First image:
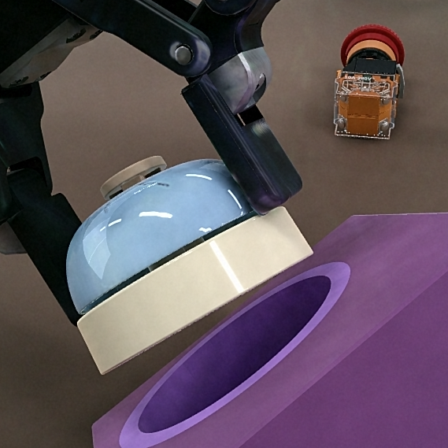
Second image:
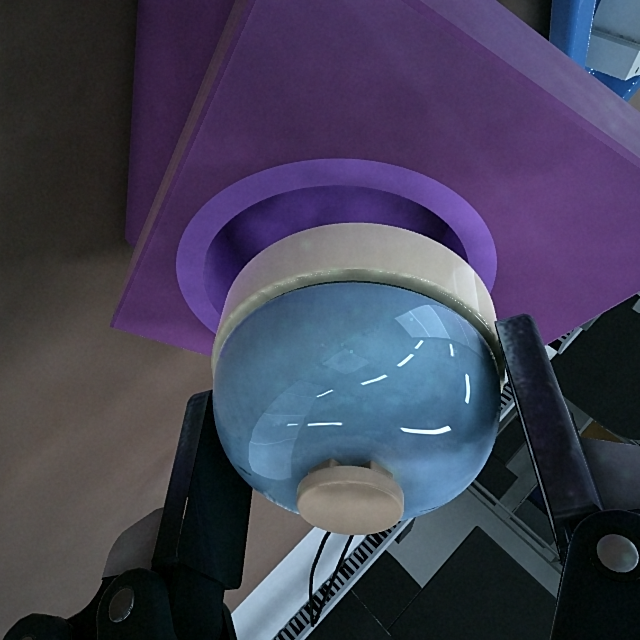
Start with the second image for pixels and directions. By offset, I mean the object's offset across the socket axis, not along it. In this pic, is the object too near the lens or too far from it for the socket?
Too far
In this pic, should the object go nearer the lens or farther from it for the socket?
Nearer
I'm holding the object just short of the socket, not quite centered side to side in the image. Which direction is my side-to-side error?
Rightward.
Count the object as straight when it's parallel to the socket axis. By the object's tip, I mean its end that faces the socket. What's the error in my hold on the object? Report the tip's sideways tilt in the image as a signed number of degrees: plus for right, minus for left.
3°
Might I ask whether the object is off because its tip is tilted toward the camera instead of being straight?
No
